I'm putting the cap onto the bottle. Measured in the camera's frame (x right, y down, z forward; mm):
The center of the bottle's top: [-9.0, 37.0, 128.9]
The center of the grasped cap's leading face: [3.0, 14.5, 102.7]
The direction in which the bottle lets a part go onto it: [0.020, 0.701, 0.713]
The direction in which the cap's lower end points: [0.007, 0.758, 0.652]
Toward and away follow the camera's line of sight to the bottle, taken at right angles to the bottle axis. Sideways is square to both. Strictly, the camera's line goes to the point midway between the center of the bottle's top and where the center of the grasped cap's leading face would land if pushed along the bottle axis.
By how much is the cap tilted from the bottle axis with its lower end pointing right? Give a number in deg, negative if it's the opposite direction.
-1

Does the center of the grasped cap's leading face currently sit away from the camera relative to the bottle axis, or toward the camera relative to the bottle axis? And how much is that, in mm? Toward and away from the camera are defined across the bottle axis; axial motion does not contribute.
Toward, 3.3 mm

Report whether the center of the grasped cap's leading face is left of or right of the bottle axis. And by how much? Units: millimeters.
Right, 12.5 mm

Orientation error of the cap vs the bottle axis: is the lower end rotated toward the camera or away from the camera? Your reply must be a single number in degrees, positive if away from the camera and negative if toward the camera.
-5
